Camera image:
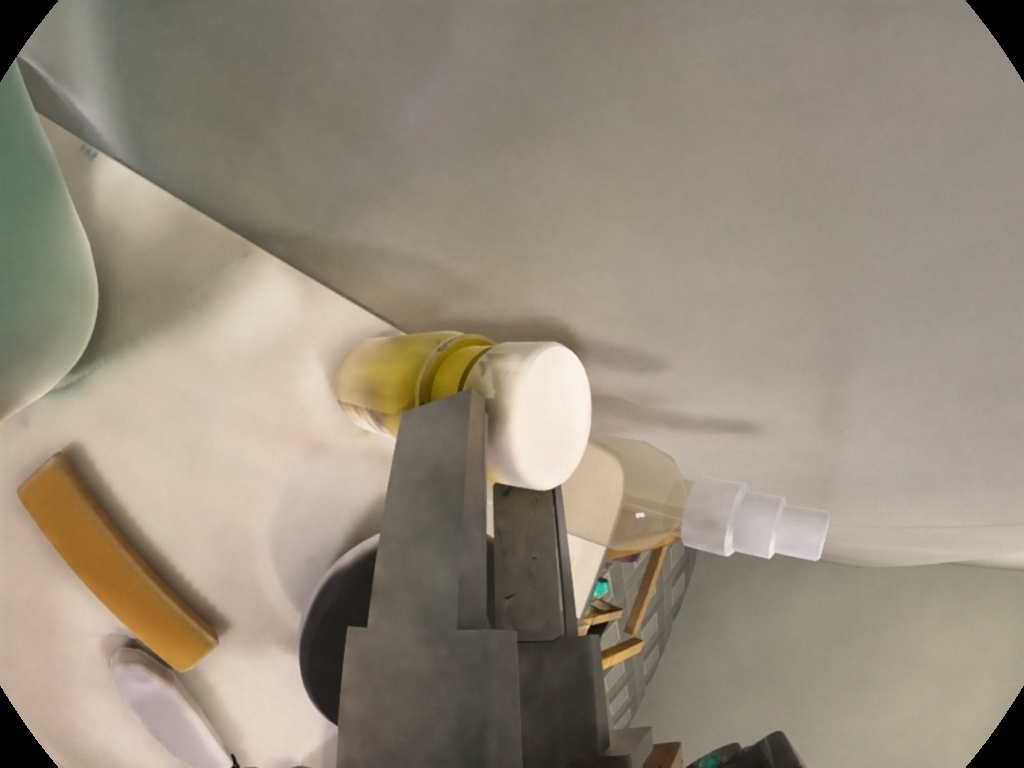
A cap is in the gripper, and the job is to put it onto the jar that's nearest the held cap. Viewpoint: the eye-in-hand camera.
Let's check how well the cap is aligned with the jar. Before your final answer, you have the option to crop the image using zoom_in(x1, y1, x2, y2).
zoom_in(360, 290, 630, 560)
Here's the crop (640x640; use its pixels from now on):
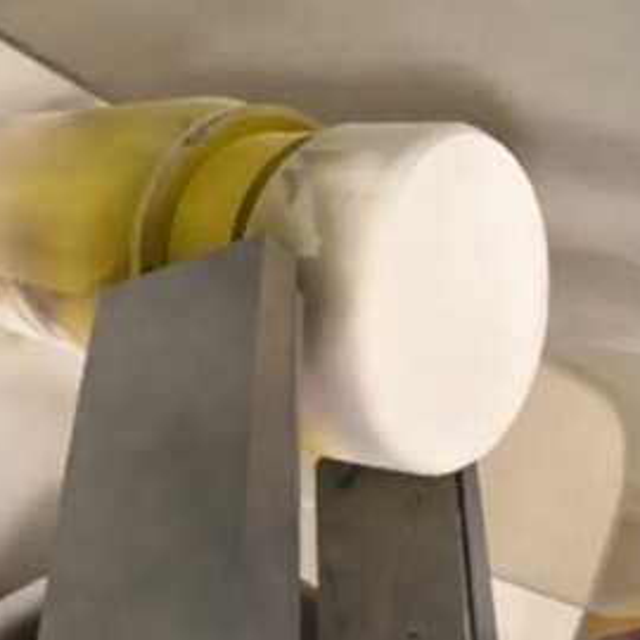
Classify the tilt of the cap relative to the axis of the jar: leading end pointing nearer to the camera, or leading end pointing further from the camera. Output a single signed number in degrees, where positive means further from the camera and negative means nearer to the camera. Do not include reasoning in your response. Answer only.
-9
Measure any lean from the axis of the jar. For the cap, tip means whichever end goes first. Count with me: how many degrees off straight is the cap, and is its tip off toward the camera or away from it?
9 degrees, toward the camera.
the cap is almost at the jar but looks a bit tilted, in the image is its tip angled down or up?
its tip is angled down.
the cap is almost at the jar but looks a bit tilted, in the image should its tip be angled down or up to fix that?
its tip should be angled up.
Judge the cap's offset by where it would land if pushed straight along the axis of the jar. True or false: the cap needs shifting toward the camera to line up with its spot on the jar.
False
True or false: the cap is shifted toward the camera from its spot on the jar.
True
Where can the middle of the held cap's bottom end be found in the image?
[347, 291]
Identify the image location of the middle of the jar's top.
[333, 260]
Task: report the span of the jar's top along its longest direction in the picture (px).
257
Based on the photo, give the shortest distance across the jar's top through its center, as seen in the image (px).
192
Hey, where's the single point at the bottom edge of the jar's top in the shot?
[315, 388]
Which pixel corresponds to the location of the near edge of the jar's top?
[228, 244]
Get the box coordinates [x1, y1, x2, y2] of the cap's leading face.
[228, 124, 438, 454]
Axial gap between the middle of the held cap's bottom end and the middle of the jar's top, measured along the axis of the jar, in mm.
5.2 mm
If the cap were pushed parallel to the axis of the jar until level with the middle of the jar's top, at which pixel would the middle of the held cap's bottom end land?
[311, 285]
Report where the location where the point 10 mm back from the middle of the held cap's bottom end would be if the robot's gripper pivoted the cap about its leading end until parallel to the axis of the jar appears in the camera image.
[423, 302]
